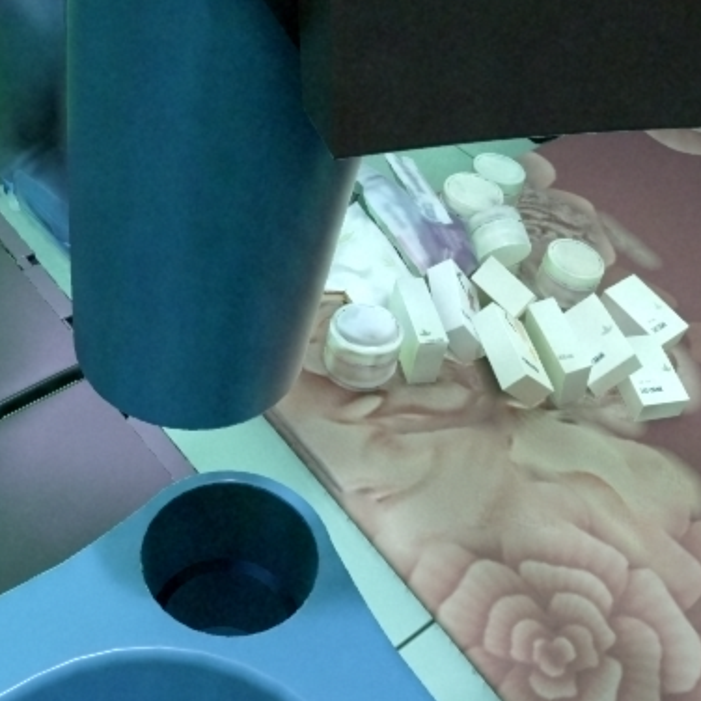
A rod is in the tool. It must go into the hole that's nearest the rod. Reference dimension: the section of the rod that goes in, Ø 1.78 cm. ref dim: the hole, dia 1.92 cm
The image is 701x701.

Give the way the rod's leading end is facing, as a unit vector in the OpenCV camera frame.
[-0.16, 0.54, 0.83]

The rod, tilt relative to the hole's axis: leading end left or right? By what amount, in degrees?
4° left

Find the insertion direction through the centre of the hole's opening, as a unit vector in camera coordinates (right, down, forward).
[-0.09, 0.52, 0.85]

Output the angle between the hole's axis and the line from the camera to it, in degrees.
30

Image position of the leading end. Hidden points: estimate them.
[188, 351]

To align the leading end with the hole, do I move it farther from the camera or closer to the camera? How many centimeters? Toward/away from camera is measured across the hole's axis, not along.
0.16 cm farther

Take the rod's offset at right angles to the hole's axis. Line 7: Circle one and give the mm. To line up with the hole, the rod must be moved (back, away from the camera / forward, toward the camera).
Back, away from the camera, 1.6 mm

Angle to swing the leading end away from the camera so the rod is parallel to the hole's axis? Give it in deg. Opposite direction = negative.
1

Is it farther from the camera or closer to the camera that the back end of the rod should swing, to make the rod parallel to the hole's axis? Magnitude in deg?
1° closer

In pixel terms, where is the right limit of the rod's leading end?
[300, 361]

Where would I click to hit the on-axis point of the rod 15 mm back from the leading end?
[207, 192]

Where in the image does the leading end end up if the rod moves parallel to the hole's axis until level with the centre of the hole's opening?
[188, 566]

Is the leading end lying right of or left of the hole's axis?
left
